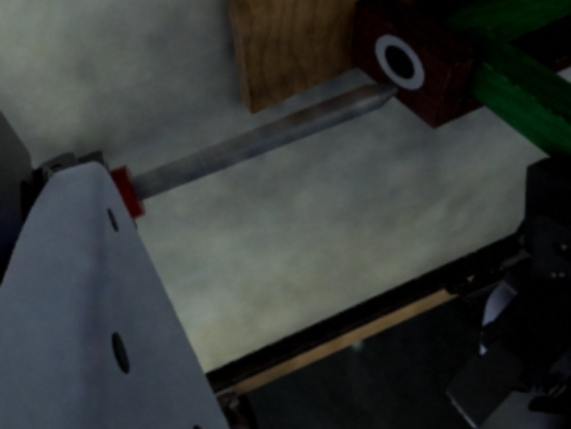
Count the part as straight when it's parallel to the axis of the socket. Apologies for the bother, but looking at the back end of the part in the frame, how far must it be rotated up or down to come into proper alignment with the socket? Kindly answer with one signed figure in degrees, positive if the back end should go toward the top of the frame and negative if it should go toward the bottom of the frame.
-3°
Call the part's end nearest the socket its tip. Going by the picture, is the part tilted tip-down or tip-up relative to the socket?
tip-down
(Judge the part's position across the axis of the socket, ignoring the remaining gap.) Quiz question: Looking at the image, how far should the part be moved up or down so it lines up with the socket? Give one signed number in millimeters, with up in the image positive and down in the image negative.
+7 mm
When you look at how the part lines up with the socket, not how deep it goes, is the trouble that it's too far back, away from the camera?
No
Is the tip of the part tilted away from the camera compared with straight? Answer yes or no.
no
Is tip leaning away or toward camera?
toward
